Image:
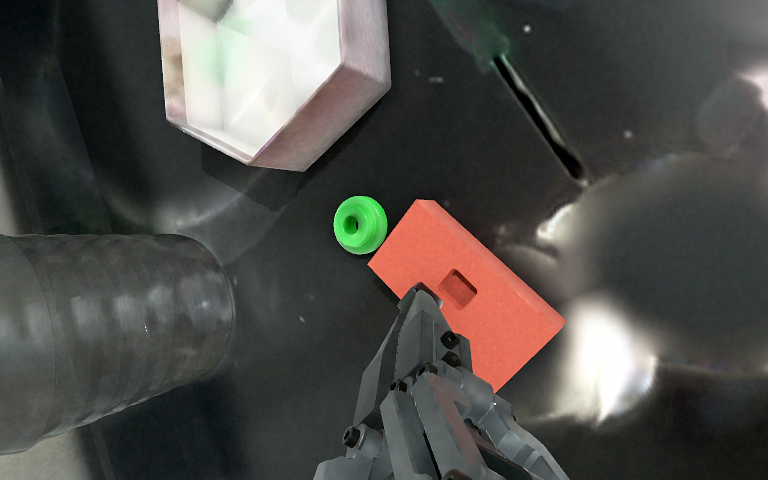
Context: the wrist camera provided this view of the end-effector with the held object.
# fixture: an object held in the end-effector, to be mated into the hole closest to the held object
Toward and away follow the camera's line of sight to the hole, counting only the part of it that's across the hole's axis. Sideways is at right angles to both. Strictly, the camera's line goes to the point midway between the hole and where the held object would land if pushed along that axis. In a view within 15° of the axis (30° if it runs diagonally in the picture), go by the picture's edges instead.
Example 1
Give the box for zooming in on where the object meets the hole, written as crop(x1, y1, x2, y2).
crop(360, 230, 490, 360)
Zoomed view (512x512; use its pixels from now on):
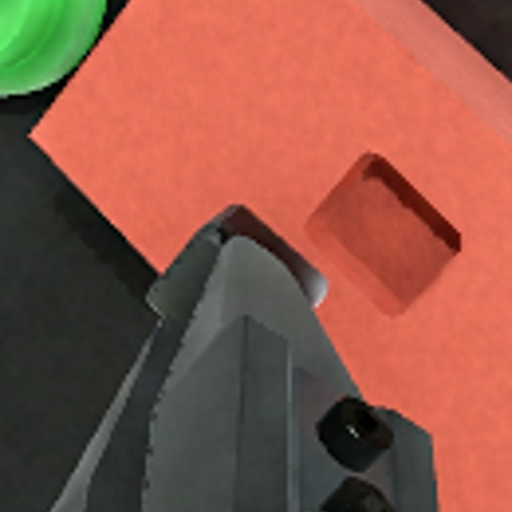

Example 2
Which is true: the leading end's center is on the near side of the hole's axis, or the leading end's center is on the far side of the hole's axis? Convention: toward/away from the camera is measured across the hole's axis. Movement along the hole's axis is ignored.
far side

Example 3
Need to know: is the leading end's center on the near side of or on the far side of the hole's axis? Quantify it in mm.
far side, 4.5 mm

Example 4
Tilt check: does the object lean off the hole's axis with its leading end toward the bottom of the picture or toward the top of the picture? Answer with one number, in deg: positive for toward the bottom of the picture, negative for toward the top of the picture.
-9

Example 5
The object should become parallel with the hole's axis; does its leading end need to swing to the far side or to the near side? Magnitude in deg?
near side, 3°
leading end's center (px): x=255, y=276
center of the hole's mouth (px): x=381, y=234
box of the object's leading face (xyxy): [176, 194, 338, 358]
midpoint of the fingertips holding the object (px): x=213, y=273
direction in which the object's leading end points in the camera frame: [0.40, -0.17, 0.90]
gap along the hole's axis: 25.5 mm
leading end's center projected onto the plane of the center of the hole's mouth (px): x=346, y=242
